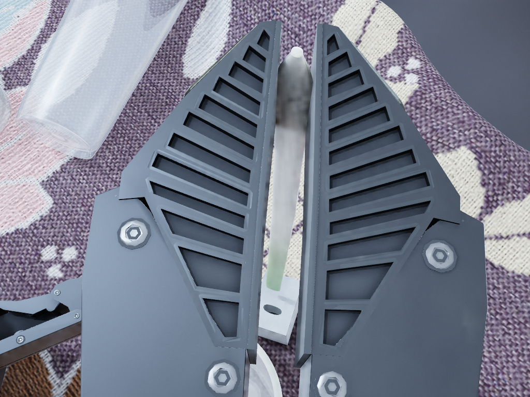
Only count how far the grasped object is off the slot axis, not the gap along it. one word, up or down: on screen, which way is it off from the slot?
up
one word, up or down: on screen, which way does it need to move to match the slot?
down
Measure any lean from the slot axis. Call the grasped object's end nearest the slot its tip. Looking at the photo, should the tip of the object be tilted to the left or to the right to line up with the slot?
To the right.
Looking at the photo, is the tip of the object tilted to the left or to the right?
To the left.
